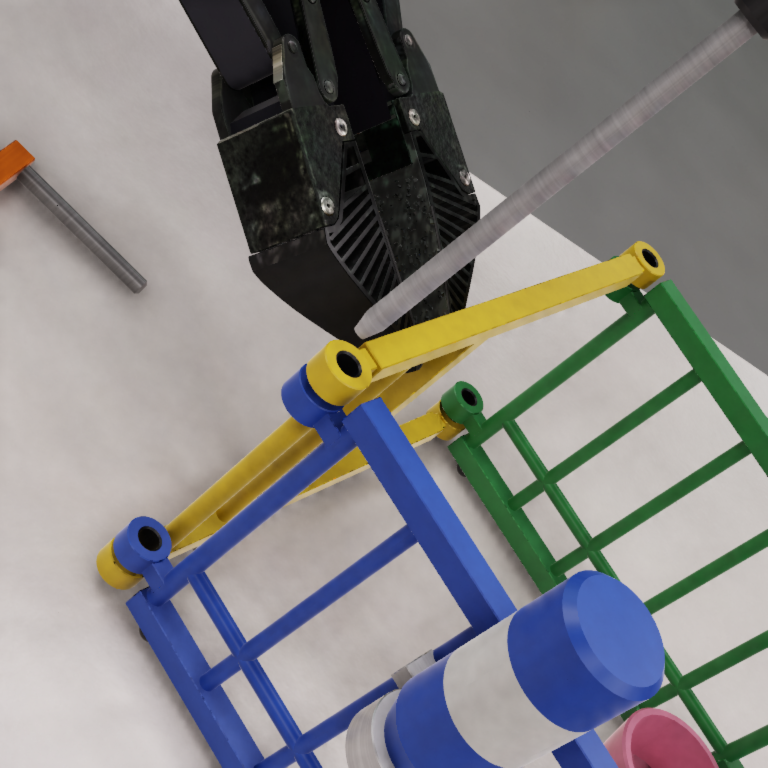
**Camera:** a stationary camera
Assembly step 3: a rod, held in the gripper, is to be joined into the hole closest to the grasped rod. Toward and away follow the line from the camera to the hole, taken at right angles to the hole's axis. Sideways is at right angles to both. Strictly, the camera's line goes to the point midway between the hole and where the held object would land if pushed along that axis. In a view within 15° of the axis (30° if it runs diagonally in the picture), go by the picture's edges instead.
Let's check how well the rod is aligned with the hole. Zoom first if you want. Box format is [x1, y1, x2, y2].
[250, 240, 460, 450]
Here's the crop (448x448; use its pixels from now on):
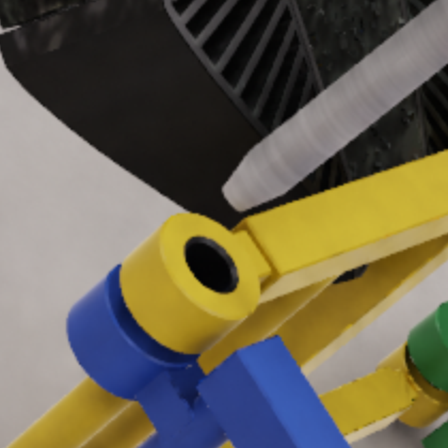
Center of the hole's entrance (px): [211, 264]
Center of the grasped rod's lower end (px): [233, 199]
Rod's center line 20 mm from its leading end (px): [370, 89]
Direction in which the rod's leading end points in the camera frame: [-0.74, 0.58, 0.35]
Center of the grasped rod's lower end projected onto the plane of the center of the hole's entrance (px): [192, 236]
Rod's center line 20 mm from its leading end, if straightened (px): [347, 97]
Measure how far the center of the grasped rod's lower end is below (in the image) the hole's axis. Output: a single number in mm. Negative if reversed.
-4
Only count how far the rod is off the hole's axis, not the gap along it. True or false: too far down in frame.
False
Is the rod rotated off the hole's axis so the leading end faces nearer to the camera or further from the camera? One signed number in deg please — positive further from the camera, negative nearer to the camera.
-16
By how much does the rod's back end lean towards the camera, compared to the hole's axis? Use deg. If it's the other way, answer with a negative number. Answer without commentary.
-16
